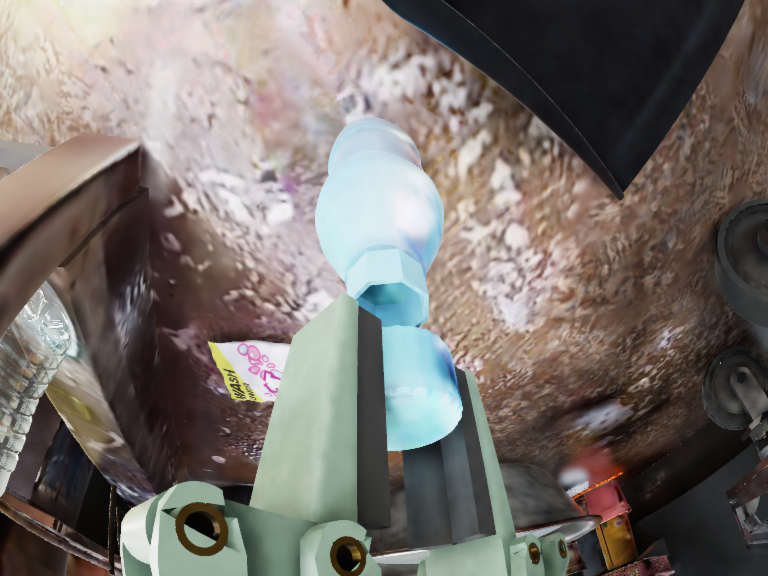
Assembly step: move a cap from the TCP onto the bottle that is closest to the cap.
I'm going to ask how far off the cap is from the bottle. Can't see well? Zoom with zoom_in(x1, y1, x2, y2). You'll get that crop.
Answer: zoom_in(240, 210, 450, 420)
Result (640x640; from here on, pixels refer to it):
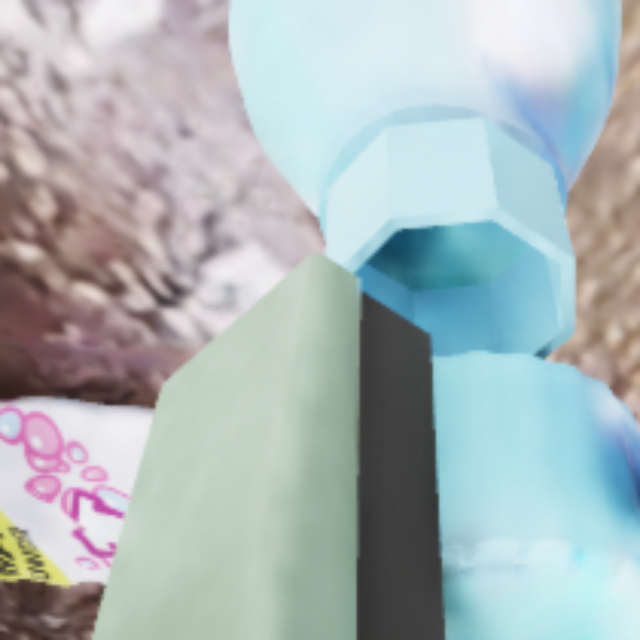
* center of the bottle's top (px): (453, 310)
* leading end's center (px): (470, 470)
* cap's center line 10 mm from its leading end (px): (480, 561)
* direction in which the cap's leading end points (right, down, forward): [-0.06, -0.64, 0.77]
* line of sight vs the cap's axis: 52.1 deg
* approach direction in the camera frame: [-0.06, -0.62, 0.78]
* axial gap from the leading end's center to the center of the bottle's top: 18.7 mm
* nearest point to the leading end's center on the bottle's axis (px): (468, 450)
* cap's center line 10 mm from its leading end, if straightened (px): (479, 560)
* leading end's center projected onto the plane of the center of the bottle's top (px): (456, 330)
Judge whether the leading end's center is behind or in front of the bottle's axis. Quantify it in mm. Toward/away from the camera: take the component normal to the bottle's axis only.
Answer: 2.8 mm behind
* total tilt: 1.4 deg
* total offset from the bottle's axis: 2.8 mm
